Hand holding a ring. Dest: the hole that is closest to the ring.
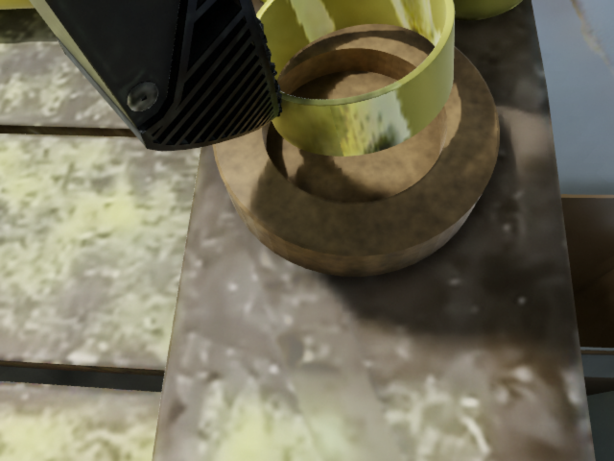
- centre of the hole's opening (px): (353, 120)
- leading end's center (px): (357, 84)
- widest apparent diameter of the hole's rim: 185 px
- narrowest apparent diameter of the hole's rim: 154 px
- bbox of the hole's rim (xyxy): [262, 48, 447, 202]
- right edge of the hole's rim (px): (447, 124)
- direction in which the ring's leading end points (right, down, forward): [0.23, 0.49, 0.84]
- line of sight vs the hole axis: 35 degrees
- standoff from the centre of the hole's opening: 6 mm
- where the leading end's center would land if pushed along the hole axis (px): (356, 98)
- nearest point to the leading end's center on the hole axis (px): (354, 106)
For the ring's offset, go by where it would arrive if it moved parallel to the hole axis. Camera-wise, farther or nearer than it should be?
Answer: Farther
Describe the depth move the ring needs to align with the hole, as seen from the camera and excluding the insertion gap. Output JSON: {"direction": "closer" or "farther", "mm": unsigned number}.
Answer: {"direction": "closer", "mm": 7}
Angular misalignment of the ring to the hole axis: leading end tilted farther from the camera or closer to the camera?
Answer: closer
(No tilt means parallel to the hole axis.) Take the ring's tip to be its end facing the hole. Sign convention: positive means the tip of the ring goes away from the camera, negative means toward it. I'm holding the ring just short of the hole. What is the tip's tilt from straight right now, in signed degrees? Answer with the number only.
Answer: -7
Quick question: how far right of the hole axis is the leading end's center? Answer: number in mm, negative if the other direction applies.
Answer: 0
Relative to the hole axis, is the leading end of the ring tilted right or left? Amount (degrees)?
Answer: right, 11 degrees
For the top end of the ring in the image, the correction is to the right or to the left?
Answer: right
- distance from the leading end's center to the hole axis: 7 mm
